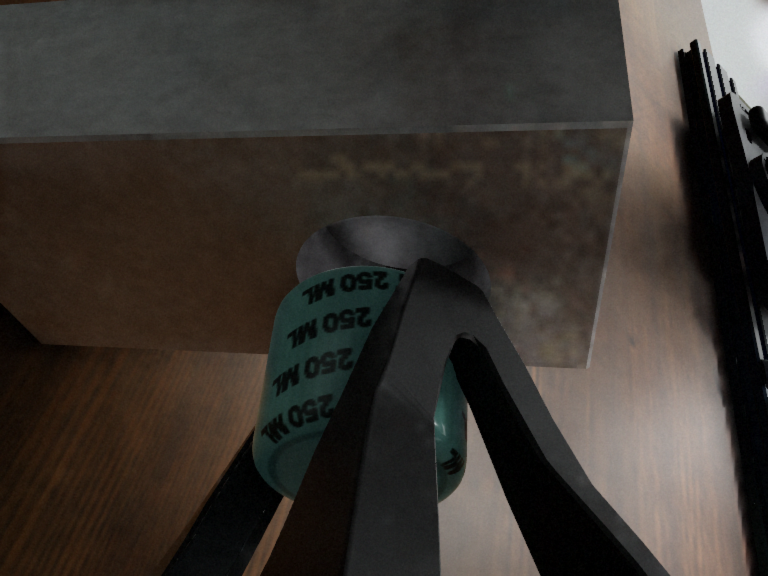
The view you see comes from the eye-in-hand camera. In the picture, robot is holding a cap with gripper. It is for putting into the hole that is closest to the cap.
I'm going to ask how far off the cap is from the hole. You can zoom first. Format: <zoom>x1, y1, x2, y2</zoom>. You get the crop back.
<zoom>210, 80, 610, 480</zoom>
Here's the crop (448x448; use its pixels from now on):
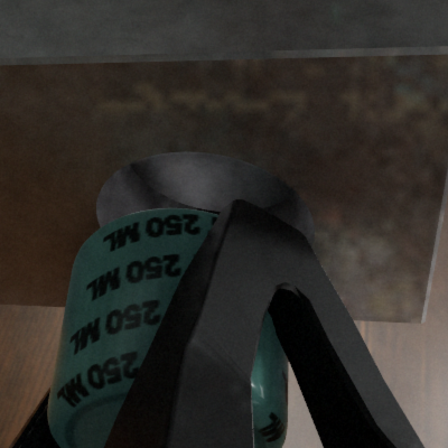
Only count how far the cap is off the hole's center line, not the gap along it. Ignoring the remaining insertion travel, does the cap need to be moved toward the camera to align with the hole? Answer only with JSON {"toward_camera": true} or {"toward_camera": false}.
{"toward_camera": true}
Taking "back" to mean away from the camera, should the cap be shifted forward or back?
forward
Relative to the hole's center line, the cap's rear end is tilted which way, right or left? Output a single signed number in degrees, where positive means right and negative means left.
4
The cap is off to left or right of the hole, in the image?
Left
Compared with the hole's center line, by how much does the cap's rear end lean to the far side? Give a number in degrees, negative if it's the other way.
-7
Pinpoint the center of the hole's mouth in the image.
(204, 227)
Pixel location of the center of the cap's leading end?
(181, 277)
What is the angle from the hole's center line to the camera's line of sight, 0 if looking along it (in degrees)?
53°
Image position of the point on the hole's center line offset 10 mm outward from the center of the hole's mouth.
(194, 281)
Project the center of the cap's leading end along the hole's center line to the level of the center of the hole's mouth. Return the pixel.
(187, 245)
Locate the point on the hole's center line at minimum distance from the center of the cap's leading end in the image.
(198, 261)
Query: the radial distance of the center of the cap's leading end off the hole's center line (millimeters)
5.8 mm
